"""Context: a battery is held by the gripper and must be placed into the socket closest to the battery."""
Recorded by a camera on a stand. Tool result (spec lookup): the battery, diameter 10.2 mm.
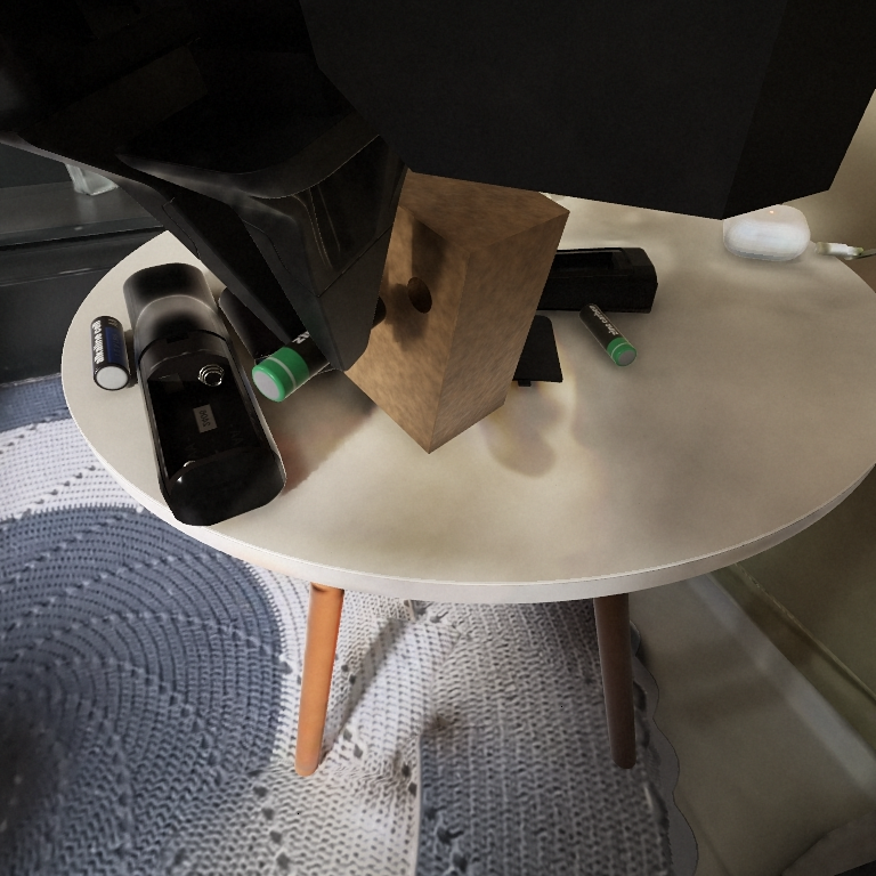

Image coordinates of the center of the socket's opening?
x=419, y=295
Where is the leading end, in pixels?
x=375, y=303
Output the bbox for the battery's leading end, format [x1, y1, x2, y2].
[361, 287, 389, 319]
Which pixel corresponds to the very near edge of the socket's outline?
x=429, y=291
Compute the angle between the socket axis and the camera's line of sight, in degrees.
55°
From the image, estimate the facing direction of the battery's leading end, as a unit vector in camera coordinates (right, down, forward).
[0.53, -0.60, 0.60]
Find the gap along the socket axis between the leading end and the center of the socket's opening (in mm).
13 mm
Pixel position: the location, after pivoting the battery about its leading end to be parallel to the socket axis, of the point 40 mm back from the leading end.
x=252, y=357
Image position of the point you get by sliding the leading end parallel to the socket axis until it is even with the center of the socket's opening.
x=408, y=289
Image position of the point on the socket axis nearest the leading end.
x=385, y=310
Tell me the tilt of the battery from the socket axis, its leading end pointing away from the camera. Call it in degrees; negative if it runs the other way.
11
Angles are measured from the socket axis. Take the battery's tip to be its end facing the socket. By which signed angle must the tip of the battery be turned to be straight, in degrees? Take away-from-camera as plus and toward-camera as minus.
-11°
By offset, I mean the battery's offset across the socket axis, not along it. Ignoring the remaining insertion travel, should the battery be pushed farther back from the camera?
No.
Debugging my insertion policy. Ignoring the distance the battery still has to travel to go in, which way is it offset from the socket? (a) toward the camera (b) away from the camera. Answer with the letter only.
b
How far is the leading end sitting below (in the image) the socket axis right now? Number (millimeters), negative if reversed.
-3
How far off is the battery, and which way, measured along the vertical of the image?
3 mm toward the top
